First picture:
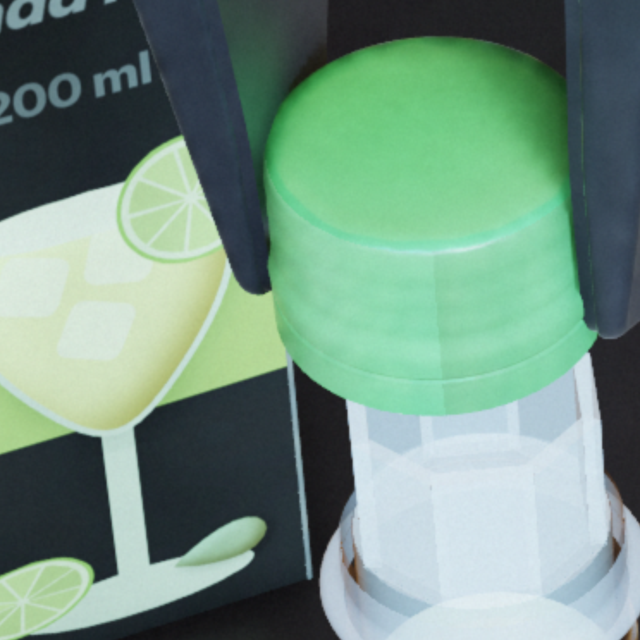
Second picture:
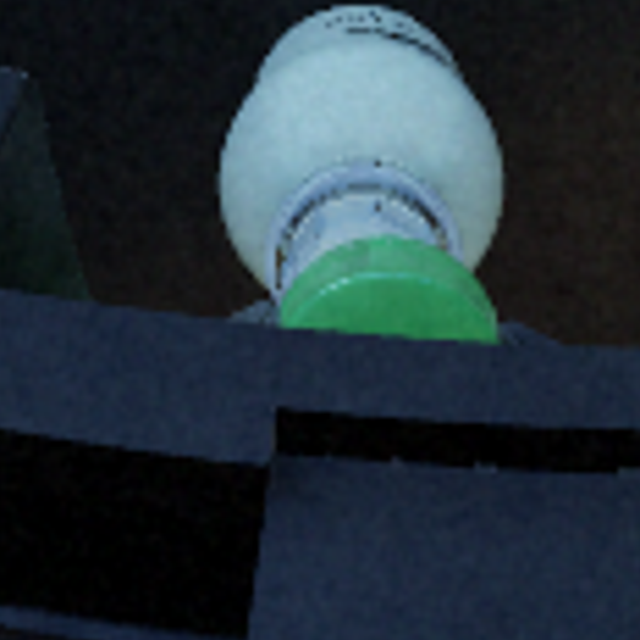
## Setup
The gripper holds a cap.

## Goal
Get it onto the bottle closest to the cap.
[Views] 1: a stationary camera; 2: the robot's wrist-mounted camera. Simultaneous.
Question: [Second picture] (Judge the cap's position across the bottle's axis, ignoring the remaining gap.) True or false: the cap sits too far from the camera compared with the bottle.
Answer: True
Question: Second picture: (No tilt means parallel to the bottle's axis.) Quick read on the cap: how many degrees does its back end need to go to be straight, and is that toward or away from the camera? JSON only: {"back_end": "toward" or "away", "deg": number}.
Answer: {"back_end": "away", "deg": 2.8}
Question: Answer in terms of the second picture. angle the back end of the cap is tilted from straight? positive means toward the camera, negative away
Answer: +2.8°
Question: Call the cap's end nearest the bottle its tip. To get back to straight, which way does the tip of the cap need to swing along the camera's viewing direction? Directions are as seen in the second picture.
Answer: Toward the camera
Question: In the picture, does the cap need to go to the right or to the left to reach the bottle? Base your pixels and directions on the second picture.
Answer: It needs to go to the left.
